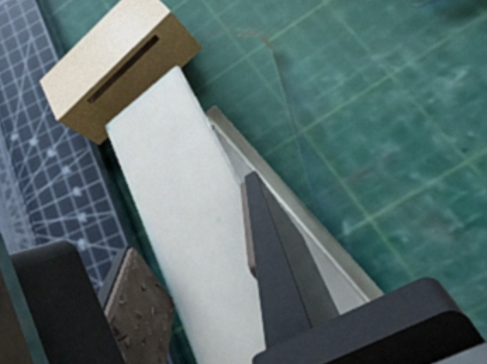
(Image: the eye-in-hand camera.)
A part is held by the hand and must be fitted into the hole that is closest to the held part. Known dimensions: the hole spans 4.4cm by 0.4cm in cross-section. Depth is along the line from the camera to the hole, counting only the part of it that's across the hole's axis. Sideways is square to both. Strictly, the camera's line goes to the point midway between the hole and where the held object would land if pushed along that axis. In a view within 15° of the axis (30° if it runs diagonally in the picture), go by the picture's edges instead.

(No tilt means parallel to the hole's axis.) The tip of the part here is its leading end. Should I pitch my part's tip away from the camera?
Yes.
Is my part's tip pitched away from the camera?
No.
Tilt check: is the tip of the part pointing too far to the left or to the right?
right
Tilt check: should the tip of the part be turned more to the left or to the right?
left
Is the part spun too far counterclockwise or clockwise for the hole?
Counterclockwise
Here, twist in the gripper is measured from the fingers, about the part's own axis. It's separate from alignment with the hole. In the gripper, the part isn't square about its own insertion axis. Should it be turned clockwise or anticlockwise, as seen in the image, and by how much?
clockwise, 11°
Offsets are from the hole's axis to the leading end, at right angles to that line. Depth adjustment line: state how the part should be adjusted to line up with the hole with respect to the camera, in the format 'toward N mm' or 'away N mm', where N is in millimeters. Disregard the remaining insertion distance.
away 3.3 mm
